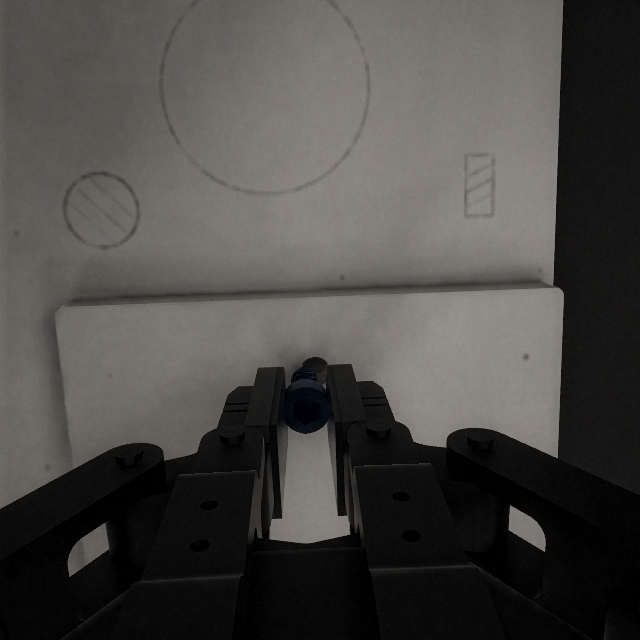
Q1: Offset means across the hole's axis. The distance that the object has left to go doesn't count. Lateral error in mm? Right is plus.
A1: -3 mm

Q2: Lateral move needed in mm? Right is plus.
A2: 3 mm

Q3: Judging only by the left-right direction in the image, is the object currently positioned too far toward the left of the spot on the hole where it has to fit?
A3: Yes

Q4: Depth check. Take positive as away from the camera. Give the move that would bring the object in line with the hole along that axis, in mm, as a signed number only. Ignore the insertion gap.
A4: -2

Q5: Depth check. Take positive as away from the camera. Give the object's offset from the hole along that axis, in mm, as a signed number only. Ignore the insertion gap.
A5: +2
